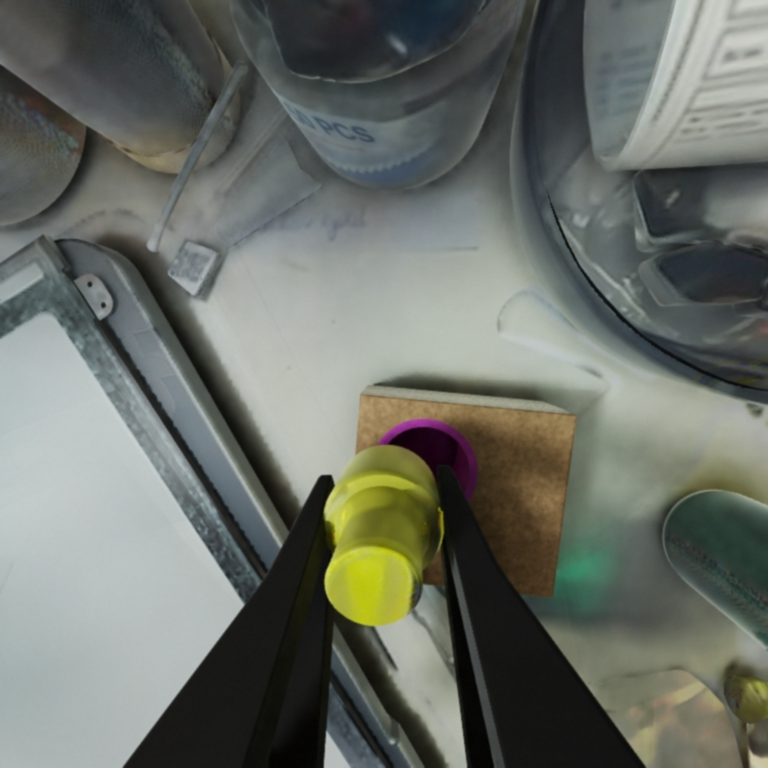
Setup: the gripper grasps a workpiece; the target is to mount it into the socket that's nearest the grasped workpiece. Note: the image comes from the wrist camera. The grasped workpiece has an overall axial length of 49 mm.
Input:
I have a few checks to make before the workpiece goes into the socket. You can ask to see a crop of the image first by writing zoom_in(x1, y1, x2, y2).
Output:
zoom_in(240, 380, 510, 650)
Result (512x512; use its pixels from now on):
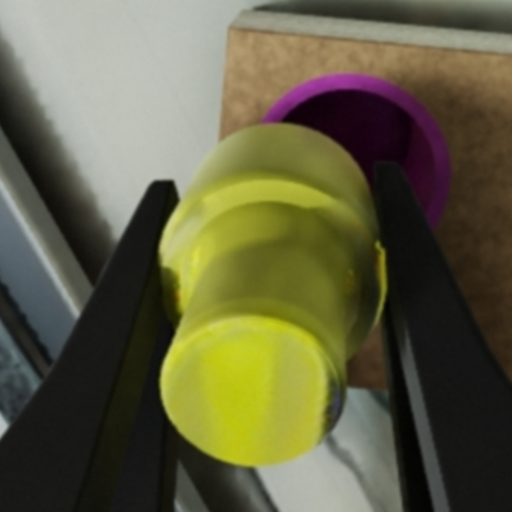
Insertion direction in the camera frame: [0.04, -0.09, 1.00]
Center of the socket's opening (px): [348, 175]
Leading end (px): [280, 215]
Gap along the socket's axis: 15 mm
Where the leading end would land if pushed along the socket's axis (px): [282, 184]
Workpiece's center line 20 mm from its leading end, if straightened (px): [276, 270]

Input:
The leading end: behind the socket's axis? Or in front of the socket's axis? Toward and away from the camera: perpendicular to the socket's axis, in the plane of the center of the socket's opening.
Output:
Behind

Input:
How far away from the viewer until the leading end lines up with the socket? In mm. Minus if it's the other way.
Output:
-1

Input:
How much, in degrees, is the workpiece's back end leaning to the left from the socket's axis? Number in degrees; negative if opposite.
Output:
1
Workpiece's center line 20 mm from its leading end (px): [272, 268]
